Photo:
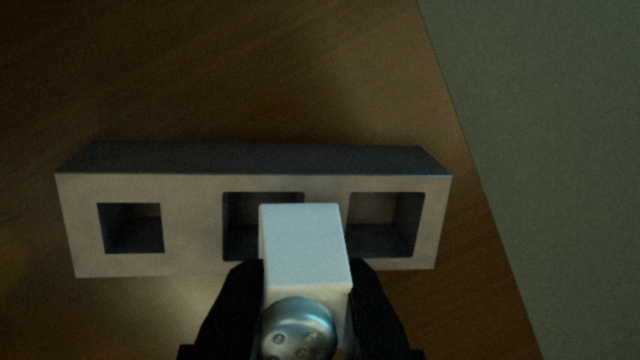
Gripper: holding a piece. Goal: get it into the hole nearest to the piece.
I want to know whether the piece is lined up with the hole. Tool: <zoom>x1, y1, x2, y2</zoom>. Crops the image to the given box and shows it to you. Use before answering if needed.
<zoom>150, 110, 400, 360</zoom>
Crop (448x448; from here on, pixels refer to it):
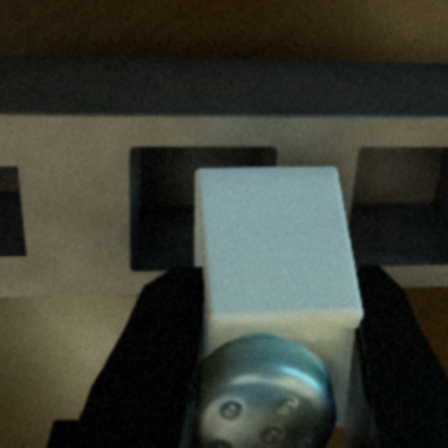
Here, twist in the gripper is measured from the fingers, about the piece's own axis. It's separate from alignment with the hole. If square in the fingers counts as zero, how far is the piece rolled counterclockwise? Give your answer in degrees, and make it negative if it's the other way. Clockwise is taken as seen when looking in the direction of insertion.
1
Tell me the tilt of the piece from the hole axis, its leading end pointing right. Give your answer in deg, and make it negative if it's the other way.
1
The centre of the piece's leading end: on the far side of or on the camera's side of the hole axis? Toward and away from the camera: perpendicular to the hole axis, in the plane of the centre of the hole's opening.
far side
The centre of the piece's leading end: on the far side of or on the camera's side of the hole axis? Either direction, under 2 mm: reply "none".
far side
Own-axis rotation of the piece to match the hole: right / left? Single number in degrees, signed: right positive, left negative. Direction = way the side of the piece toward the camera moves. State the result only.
1
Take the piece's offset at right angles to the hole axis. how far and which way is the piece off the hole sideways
15.2 mm right
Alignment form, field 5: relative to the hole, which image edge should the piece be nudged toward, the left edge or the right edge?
Left edge
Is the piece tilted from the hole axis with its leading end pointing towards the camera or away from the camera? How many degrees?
0°
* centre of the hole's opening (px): (202, 210)
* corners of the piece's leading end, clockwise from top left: (191, 166), (336, 164), (329, 281), (194, 285)
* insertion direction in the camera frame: [-0.13, -0.39, 0.91]
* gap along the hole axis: 1.0 mm
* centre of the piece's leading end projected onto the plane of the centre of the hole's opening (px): (263, 224)
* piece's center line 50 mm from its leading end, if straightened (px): (283, 361)
